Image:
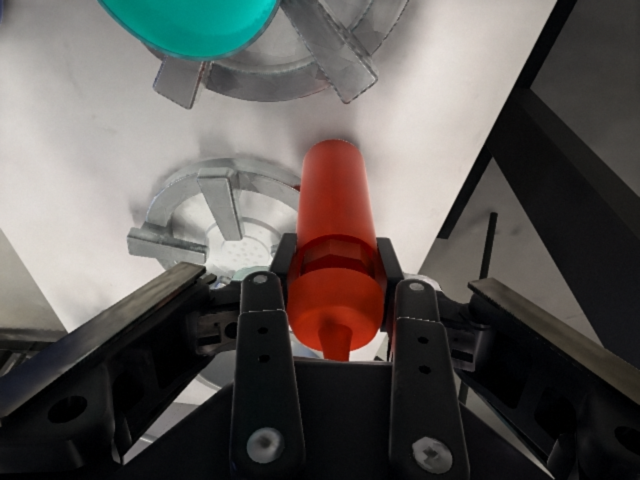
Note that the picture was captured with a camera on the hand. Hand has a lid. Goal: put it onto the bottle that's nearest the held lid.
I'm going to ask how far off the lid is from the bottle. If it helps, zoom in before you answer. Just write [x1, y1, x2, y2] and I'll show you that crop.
[240, 230, 410, 400]
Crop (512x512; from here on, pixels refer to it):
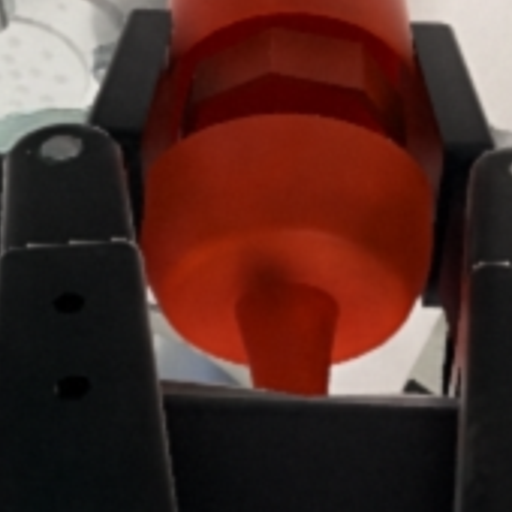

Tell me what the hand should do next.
It's lined up and straight, so slide it straight on.

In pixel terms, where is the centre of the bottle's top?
(288, 153)

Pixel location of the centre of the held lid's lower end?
(284, 213)

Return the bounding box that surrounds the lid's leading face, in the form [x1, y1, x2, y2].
[136, 111, 434, 297]

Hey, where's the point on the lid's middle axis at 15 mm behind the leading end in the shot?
(283, 324)

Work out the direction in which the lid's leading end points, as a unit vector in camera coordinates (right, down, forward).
[0.04, -0.68, 0.74]

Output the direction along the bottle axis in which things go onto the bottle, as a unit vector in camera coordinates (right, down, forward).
[0.06, -0.69, 0.72]

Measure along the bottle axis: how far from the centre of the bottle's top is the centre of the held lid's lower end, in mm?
11 mm

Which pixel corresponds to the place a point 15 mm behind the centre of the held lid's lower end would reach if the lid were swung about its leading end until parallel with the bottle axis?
(281, 325)

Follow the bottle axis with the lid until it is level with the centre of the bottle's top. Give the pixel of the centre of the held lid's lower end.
(287, 145)
